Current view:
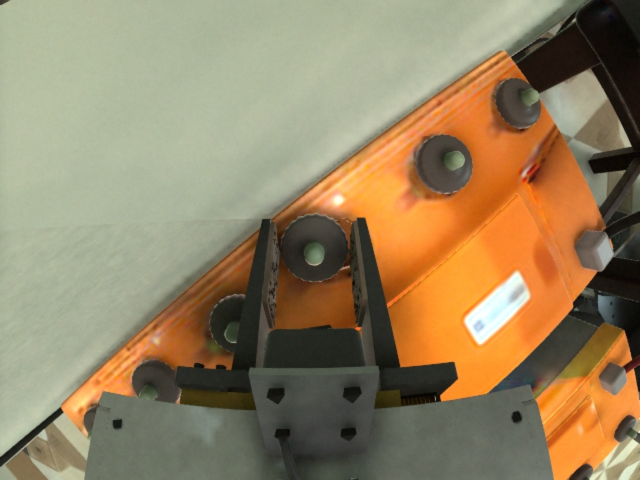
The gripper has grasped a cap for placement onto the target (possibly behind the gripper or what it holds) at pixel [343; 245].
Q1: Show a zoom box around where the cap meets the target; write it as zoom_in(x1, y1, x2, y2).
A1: zoom_in(210, 130, 410, 330)
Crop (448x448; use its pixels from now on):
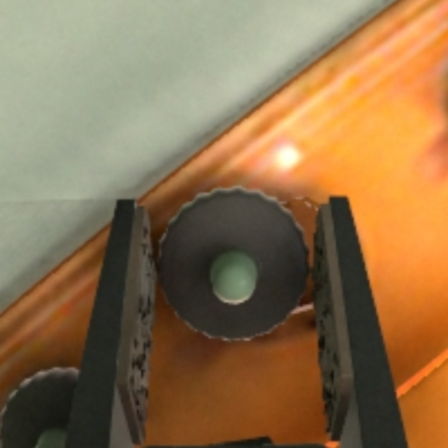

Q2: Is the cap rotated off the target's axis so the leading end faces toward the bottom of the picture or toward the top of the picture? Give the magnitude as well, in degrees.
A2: 7° up

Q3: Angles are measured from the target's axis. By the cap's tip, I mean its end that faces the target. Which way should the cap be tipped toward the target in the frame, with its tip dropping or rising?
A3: dropping

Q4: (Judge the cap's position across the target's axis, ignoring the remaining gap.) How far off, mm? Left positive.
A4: 16.1 mm

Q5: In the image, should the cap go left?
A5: No

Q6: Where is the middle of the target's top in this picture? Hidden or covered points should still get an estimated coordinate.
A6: (299, 258)

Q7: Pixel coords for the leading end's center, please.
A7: (233, 260)

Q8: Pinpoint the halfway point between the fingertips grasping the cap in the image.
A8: (233, 241)

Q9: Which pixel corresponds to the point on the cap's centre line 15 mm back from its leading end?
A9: (233, 274)

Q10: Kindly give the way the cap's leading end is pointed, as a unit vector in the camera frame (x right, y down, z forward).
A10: [-0.02, -0.19, 0.98]

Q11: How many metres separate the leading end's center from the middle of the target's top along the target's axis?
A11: Can't tell exactly when looking along the axis: probably 0.0000 to 0.0140 m. A look from the side would help.

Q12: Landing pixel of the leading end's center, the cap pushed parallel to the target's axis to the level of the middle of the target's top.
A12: (233, 258)
